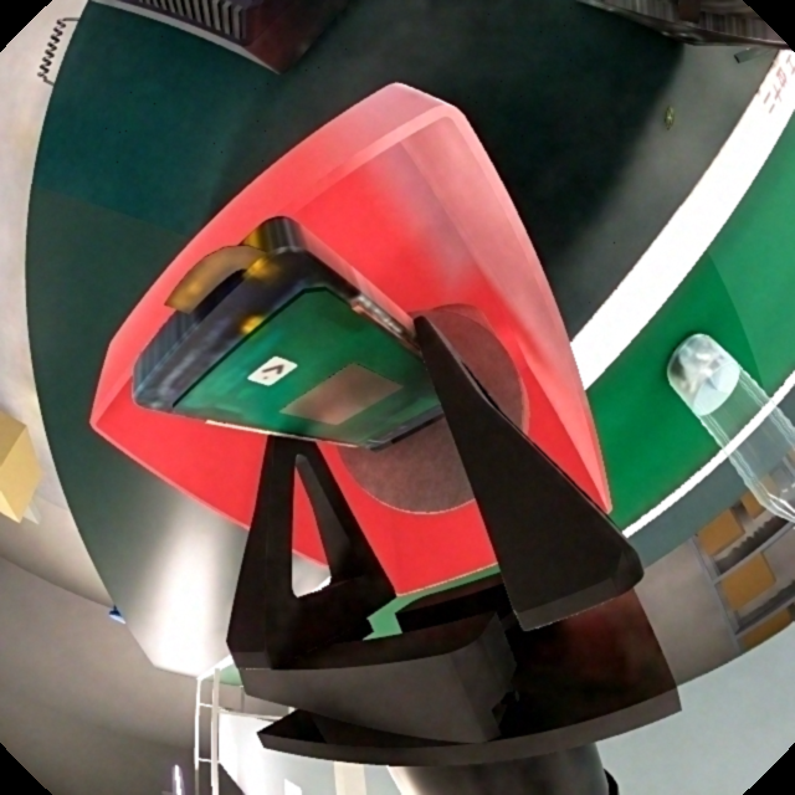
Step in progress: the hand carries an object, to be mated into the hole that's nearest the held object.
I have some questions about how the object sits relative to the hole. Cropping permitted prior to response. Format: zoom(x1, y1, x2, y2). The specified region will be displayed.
zoom(120, 170, 610, 660)
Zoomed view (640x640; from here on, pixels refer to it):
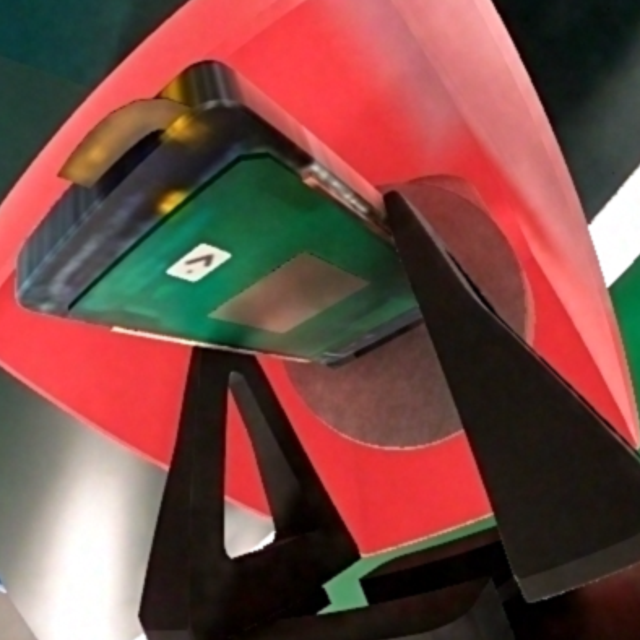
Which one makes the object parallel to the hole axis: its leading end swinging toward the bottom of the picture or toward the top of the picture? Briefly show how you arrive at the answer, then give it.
Leading end at [391, 315]
50 mm back along its center line: [307, 282]
If it were straight, that would be at [316, 300]
The difference has a component of 16.2 px toward the top of the picture
At about 4.22 px/mm, that's 16.2 / 4.22 = 3.8 mm
Its rear end leans asin(3.8 / 50) = 4° that way, so its leading end points toward the bottom of the picture
Answer: up
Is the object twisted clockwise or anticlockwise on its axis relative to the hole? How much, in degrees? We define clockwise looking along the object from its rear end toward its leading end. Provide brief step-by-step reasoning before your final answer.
Across its leading end, its midline runs from [328, 349] to [460, 278]
Matched to the hole, that would run from [328, 350] to [460, 277]
So it's rolled about 1° clockwise
Answer: 1 degree clockwise
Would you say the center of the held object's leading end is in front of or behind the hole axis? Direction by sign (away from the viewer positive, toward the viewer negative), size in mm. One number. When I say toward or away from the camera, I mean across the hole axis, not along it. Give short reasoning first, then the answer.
Leading end at [391, 315], hole at [389, 313]
Gap along the axis ≈ 6.0 mm
Pushed straight in, it lands at [397, 317]
Its miss has a component of 9.1 px toward the viewer
Scale that way ≈ 2.72 px/mm
Offset = 9.1 / 2.72 = 3.3 mm
Answer: -3.3
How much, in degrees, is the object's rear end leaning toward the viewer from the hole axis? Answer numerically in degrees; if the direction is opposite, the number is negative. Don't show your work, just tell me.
-4
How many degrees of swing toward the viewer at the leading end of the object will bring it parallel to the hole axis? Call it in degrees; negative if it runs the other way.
-4
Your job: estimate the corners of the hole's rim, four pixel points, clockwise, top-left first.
[311, 329], [453, 248], [476, 294], [329, 372]
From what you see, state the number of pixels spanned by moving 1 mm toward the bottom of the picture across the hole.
2.9
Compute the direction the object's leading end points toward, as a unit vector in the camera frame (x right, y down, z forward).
[0.45, 0.19, 0.87]
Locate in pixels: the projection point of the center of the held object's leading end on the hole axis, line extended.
[382, 311]
